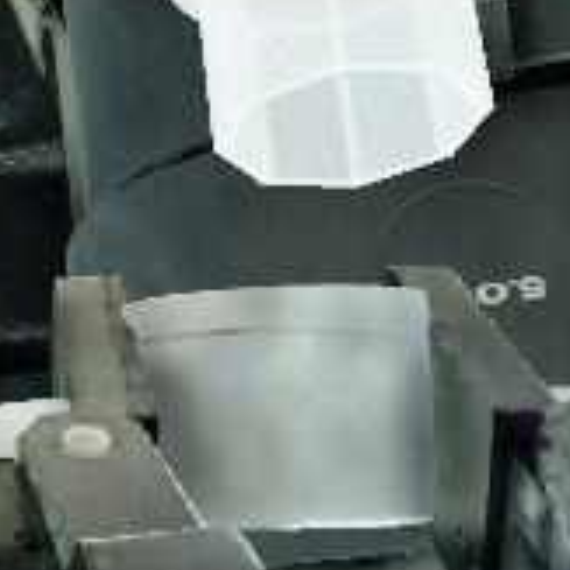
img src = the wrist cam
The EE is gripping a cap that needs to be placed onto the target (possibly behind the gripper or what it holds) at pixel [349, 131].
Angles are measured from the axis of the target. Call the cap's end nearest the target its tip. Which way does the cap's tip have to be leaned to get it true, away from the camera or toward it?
Away
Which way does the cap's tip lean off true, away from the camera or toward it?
Toward
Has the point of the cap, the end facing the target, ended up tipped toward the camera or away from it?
Toward the camera
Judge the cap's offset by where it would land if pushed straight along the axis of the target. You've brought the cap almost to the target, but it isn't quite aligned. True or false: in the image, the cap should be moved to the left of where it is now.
False
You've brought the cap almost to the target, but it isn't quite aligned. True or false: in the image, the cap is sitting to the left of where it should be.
True
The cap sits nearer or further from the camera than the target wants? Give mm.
Further, 14.5 mm.
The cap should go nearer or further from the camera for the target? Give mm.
Nearer, 14.5 mm.
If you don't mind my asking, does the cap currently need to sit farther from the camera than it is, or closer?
closer
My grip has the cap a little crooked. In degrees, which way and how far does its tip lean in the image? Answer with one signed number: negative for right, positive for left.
-4°
